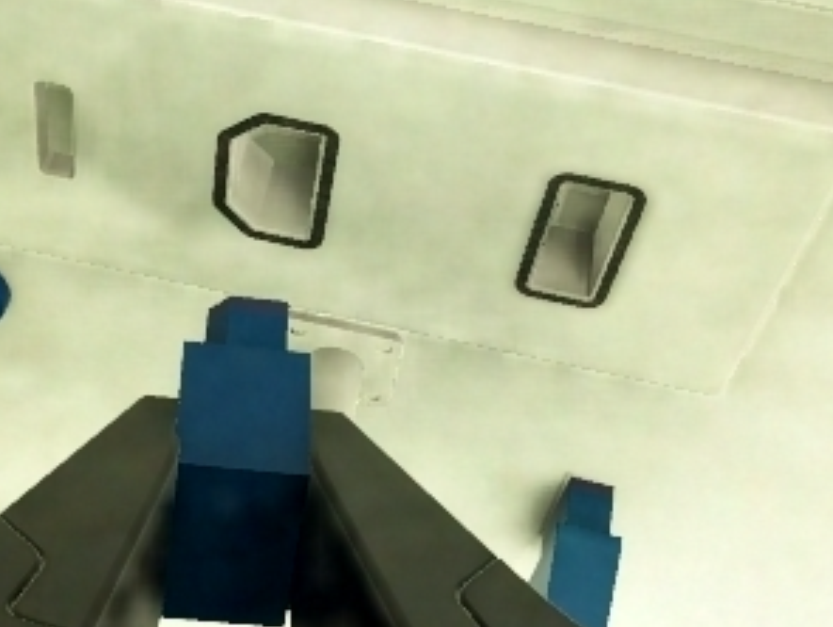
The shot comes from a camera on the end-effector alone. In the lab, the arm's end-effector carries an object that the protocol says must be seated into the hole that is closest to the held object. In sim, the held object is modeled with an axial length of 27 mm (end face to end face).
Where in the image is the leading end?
(240, 358)
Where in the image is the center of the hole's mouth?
(273, 181)
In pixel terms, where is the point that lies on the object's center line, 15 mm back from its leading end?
(235, 460)
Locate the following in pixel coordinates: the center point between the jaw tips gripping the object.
(250, 433)
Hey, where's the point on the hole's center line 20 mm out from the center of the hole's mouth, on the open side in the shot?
(238, 311)
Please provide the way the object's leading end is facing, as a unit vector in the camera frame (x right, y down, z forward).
[0.03, -0.61, 0.79]
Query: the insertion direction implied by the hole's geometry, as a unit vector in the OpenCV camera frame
[0.21, -0.76, 0.62]
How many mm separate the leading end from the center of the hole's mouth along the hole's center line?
30.6 mm
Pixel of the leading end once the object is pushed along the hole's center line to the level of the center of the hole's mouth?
(296, 150)
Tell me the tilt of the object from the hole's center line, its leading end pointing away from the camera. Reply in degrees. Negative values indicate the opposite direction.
15
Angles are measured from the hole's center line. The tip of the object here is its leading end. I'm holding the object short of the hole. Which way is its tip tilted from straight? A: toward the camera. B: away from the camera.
B
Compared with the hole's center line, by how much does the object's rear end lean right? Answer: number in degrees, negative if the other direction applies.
8
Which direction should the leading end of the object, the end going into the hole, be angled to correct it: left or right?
right
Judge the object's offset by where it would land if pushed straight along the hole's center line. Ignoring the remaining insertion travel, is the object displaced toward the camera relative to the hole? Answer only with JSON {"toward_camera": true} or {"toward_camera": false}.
{"toward_camera": true}
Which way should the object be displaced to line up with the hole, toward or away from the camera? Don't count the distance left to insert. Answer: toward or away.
away
